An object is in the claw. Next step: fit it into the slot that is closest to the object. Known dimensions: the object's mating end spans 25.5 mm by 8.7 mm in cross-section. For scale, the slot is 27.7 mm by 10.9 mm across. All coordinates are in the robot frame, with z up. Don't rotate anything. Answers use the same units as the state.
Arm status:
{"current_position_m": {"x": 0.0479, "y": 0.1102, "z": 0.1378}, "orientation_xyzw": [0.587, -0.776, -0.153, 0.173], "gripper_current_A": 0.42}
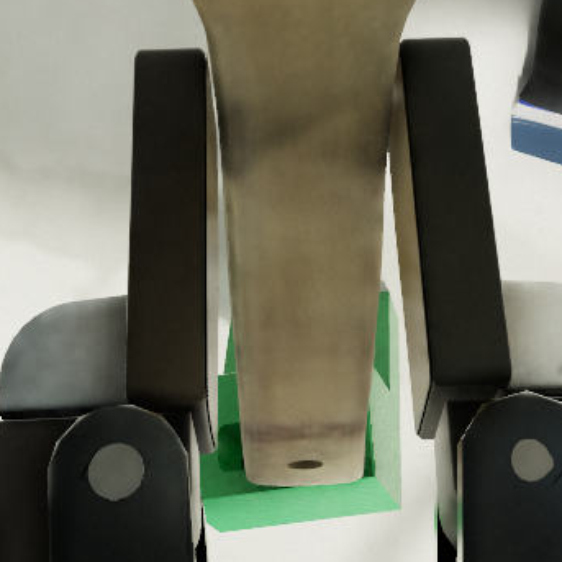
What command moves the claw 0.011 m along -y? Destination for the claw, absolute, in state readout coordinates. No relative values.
{"x": 0.0479, "y": 0.0992, "z": 0.1378}
